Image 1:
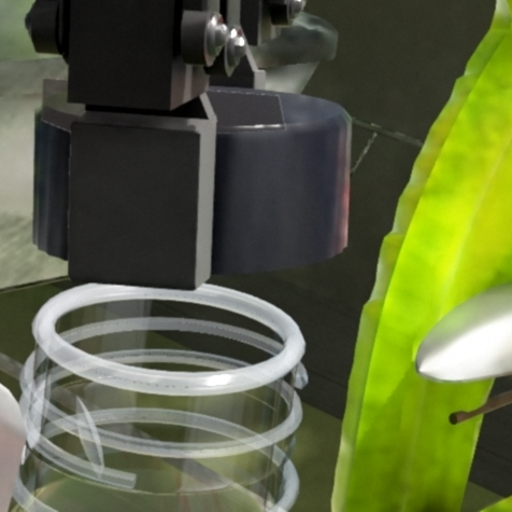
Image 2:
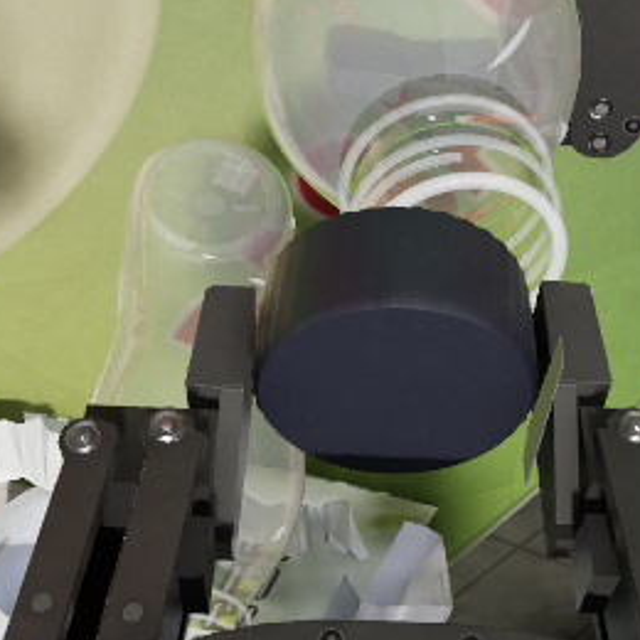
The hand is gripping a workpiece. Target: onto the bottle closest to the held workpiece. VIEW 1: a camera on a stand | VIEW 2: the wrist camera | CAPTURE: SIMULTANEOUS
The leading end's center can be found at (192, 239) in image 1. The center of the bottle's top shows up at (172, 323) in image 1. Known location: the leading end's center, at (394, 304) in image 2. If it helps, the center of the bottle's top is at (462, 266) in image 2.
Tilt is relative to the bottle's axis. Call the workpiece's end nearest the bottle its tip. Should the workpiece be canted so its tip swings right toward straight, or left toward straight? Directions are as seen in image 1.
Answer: Left

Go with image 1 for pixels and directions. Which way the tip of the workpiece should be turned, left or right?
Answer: It should be turned to the left.

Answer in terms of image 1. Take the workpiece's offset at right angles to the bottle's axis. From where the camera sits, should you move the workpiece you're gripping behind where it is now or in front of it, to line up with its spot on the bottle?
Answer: In front

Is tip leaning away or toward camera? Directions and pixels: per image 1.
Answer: toward

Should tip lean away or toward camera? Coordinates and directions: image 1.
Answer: away
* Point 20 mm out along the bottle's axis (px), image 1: (190, 170)
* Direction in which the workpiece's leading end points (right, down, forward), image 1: [-0.05, 0.99, 0.13]
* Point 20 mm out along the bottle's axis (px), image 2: (481, 356)
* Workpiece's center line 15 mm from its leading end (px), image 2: (394, 383)
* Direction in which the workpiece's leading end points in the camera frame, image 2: [0.02, -0.76, 0.65]
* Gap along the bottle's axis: 7.5 mm
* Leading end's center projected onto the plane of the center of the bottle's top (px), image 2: (390, 272)
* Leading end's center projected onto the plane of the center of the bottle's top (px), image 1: (185, 293)

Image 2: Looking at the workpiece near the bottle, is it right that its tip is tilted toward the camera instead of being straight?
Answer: Yes

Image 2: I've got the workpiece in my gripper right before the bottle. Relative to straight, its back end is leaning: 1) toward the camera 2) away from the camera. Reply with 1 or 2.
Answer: 2
